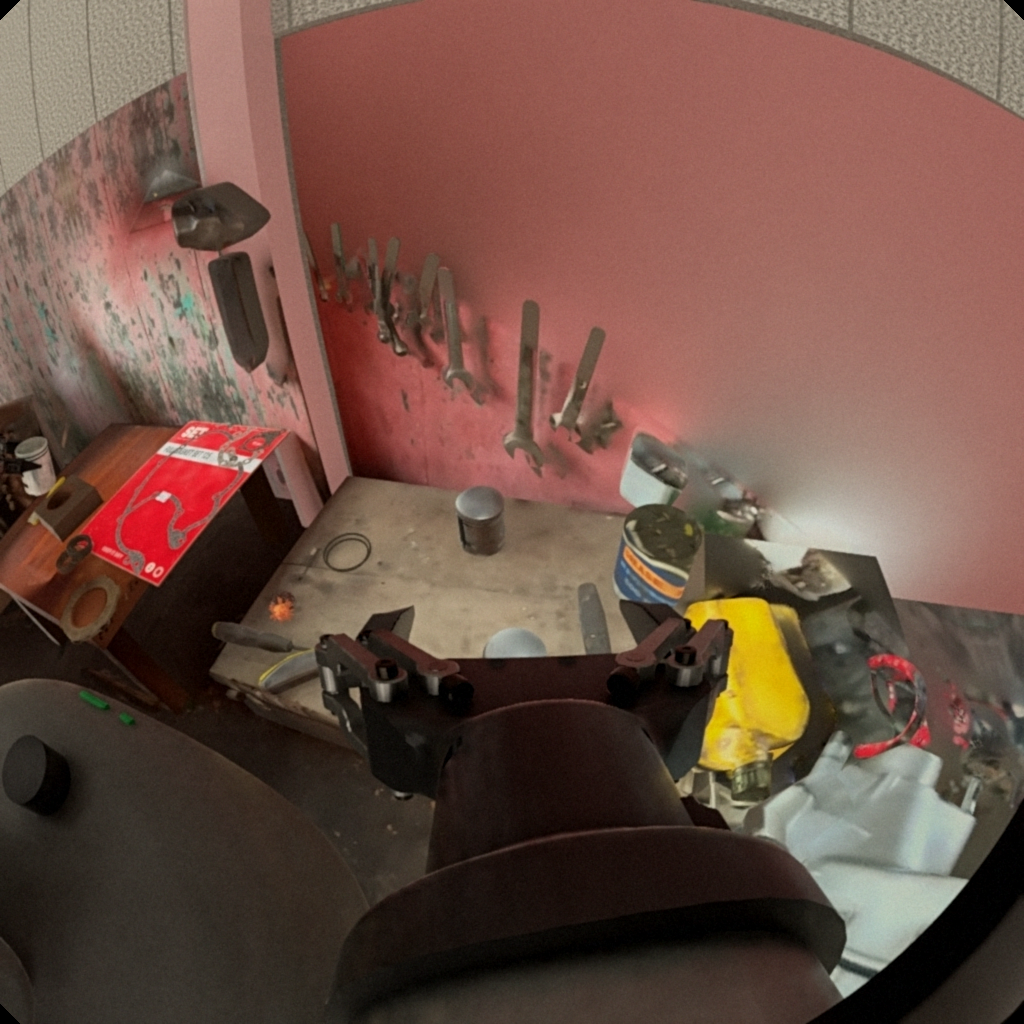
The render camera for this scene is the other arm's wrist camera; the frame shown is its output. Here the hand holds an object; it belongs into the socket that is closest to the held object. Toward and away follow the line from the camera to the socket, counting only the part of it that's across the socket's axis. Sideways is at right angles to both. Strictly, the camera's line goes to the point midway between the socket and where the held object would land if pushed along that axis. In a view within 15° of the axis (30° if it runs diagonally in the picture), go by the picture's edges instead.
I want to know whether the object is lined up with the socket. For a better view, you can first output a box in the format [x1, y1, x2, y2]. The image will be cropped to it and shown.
[0, 420, 130, 550]
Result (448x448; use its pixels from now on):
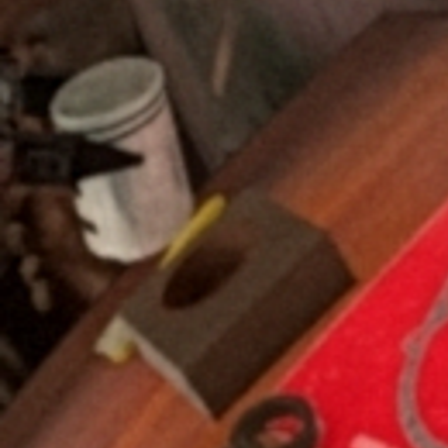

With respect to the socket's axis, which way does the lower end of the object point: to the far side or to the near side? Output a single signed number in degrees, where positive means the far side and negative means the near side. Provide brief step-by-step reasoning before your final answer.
If it were straight, the object would be seen about 70° from end-on
It's seen about 63° from end-on
Its upper end leans 70 - 63 = 7° to the near side, so its lower end points to the far side
Final answer: 7

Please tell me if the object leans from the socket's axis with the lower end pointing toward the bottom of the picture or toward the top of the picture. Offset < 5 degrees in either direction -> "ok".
down

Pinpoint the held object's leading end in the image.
(141,226)

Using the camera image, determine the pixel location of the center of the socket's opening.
(206,267)

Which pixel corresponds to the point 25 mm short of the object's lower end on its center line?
(128,177)

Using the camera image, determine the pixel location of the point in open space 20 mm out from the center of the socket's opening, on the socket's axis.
(185,233)

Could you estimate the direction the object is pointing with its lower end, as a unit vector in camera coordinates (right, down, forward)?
[-0.23, 0.81, 0.53]

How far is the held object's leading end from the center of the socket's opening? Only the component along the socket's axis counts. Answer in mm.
32.1 mm

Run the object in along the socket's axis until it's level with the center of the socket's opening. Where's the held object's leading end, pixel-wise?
(175,280)
